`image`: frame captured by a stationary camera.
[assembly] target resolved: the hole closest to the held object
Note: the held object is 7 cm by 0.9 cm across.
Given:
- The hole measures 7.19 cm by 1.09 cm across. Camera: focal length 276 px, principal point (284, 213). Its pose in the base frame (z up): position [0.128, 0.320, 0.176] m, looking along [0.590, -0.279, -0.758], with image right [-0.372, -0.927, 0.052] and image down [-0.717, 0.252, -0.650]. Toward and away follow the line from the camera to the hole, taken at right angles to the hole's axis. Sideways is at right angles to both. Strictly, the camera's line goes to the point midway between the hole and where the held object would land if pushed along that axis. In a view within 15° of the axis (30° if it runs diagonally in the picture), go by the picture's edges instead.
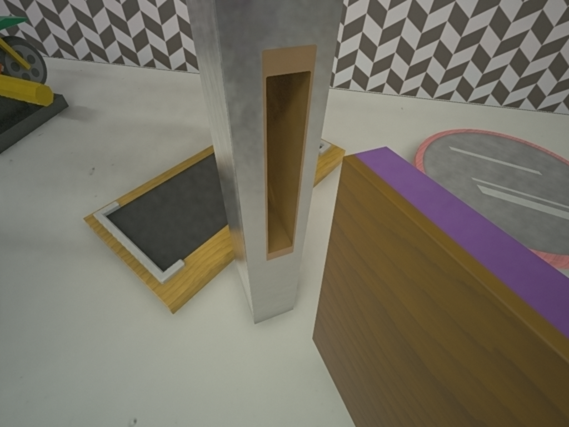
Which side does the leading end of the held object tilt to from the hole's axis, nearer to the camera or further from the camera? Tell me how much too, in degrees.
Further, 6.2°

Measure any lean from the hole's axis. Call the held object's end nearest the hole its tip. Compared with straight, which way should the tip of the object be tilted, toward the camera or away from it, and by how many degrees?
Toward the camera, 6.2°

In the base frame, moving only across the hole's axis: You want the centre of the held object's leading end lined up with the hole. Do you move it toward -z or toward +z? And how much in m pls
+z, 0.0003 m

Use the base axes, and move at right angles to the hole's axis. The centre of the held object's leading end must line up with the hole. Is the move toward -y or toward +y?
+y

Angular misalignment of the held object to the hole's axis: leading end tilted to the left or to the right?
Left

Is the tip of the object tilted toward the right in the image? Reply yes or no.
no

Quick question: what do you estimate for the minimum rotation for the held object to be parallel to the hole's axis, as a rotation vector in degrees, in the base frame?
[0, -7, -1]

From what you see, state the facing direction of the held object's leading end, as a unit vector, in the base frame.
[0.99, 0.02, -0.13]

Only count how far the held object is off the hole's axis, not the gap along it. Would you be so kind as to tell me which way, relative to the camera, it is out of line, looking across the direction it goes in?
Away from the camera

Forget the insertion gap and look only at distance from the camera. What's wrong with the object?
Too far from the camera.

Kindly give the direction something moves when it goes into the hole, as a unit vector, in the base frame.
[1.00, 0.00, 0.00]

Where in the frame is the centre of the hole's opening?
(283, 188)

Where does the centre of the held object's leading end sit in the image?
(337, 272)

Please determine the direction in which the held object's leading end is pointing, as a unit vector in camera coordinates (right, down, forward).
[-0.39, -0.63, 0.68]

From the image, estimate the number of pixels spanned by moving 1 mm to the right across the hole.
3.1

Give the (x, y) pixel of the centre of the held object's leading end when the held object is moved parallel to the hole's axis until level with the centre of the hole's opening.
(288, 188)

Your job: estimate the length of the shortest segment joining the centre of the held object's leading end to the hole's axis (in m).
0.0020 m
